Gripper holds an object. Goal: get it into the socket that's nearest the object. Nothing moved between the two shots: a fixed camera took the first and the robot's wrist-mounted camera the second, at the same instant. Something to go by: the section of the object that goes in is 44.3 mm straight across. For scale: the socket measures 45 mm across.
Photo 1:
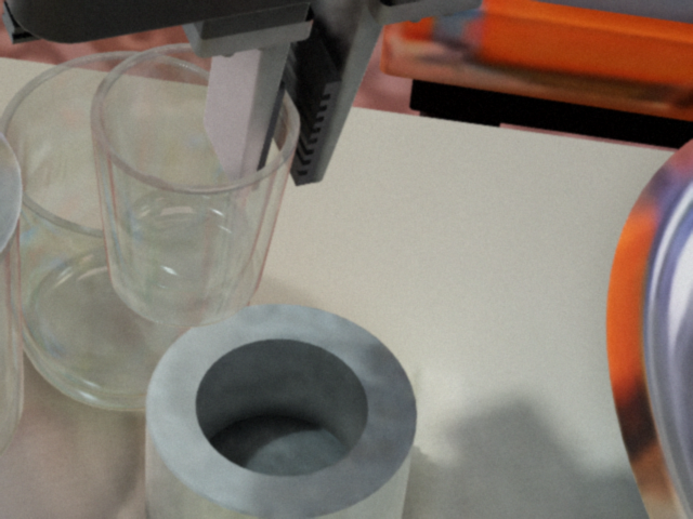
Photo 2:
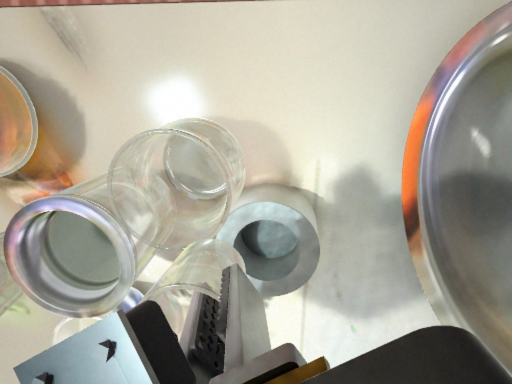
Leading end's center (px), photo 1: [184, 271]
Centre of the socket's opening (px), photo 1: [282, 405]
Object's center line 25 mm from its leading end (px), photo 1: [189, 204]
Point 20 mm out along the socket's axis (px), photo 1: [286, 357]
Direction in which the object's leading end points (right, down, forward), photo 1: [-0.10, 0.65, 0.75]
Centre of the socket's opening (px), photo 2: [266, 251]
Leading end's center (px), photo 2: [212, 268]
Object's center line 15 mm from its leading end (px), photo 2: [206, 282]
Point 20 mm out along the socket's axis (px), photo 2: [263, 265]
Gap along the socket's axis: 39.2 mm
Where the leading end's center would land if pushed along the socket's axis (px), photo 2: [225, 239]
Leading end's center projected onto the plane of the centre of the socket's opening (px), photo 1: [181, 368]
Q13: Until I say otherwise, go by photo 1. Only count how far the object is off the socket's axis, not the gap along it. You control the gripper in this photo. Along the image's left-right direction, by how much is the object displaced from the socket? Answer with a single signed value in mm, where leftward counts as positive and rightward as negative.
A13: +26.7 mm
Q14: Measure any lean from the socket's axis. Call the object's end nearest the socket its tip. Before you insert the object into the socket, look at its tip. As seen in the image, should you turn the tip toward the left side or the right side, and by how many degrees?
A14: The right side, 2 degrees
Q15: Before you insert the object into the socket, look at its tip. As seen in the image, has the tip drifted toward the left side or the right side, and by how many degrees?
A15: The left side, 2 degrees
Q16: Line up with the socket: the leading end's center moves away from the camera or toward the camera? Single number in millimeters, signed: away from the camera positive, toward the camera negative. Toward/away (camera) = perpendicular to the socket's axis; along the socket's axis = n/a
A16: -10.6
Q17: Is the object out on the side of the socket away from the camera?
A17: Yes
